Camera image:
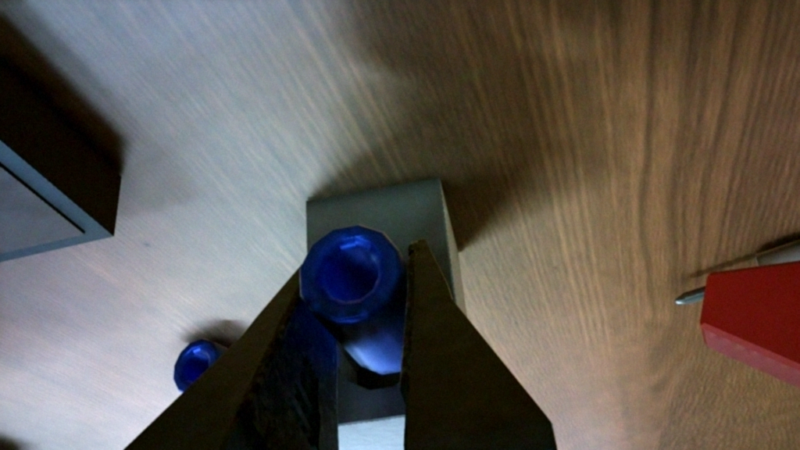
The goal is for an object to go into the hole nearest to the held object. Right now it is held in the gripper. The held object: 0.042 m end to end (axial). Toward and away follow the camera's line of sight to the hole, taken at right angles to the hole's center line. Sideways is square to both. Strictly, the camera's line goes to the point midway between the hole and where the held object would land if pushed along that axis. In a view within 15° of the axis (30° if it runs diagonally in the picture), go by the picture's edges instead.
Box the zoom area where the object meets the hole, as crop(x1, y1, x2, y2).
crop(250, 130, 520, 400)
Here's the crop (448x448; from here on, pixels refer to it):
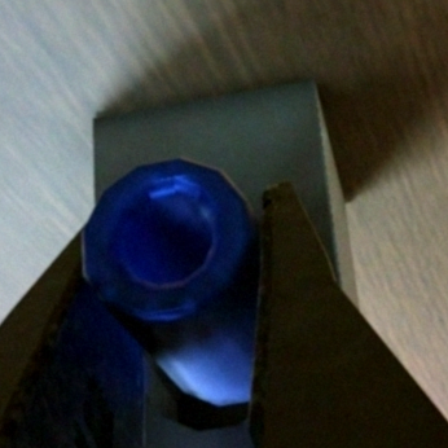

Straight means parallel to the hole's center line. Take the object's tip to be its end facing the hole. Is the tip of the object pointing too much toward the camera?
No

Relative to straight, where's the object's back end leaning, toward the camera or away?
It's leaning toward the camera.

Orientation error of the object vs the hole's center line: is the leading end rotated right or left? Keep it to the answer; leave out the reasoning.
right

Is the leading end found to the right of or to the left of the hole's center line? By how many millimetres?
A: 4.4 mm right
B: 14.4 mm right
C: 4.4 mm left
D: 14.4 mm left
A

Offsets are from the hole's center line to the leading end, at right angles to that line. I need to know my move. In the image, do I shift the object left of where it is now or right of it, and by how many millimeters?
Left of it, 4.4 mm
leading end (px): (233, 335)
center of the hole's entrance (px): (212, 358)
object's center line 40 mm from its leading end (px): (167, 240)
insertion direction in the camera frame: [0.18, 0.50, 0.84]
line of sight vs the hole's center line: 25°
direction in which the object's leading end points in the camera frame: [0.20, 0.42, 0.88]
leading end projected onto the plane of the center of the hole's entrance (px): (237, 344)
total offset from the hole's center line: 4.4 mm
